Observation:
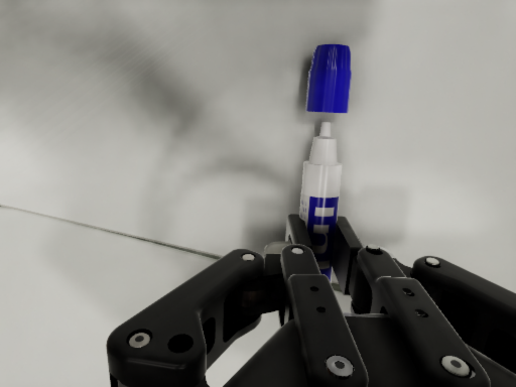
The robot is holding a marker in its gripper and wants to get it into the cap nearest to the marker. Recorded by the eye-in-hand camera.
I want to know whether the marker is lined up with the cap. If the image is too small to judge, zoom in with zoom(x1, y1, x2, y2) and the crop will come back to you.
zoom(270, 100, 380, 210)
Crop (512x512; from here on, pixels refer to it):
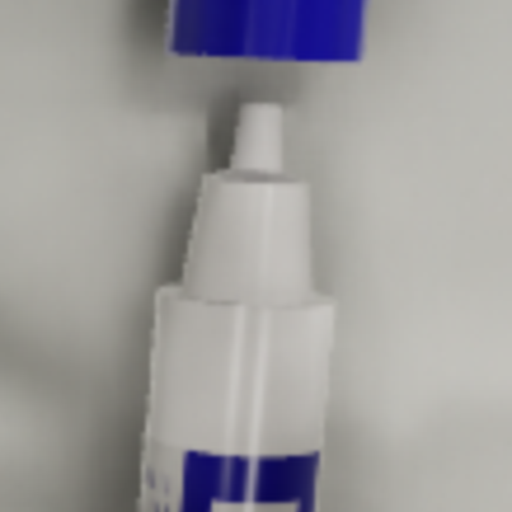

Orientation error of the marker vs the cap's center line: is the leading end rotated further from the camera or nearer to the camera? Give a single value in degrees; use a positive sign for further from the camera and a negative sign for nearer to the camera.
0.8

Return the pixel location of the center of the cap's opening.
(262, 58)

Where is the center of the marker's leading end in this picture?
(261, 105)

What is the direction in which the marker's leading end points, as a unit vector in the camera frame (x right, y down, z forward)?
[0.04, -0.97, -0.22]

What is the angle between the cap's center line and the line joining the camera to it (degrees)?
89.8°

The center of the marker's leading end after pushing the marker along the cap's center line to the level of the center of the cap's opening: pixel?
(266, 58)
